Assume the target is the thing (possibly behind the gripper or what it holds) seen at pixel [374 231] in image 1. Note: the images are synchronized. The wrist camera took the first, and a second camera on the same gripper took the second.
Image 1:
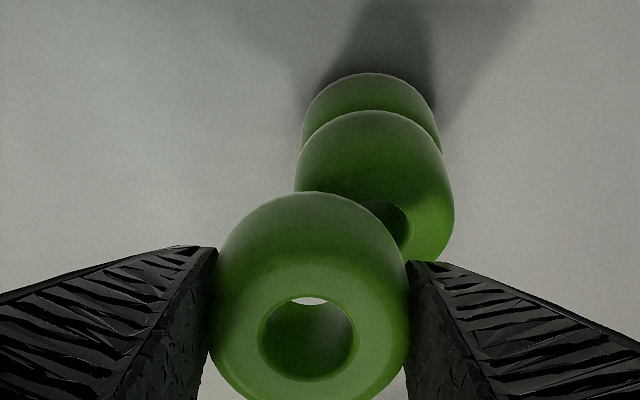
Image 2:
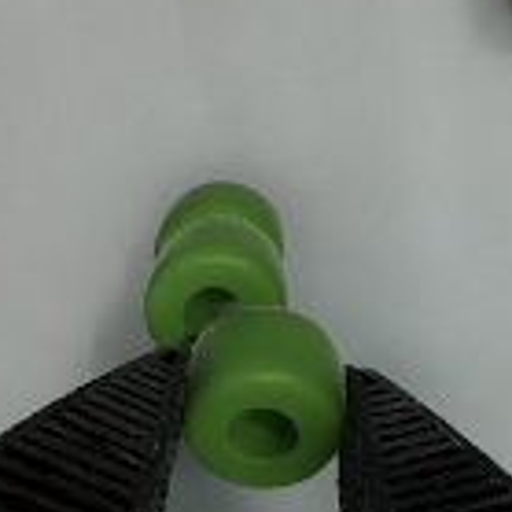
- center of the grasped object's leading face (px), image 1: (310, 269)
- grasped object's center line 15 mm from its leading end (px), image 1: (308, 322)
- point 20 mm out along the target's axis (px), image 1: (383, 314)
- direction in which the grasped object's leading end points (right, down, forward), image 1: [0.00, -0.38, 0.93]
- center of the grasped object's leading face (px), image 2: (266, 360)
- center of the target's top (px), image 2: (213, 316)
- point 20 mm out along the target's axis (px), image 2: (204, 366)
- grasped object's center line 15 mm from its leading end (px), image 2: (263, 419)
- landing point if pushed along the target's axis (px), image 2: (268, 330)
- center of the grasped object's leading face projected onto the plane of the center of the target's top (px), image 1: (310, 221)
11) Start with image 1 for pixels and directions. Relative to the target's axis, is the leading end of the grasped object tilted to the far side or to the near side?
far side
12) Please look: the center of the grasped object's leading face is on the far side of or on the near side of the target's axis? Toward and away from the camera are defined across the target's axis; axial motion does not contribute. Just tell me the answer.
near side
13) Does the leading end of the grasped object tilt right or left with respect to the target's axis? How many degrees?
left, 0.3 degrees
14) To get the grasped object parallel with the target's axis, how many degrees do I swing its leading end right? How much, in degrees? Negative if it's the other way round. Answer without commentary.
0.3
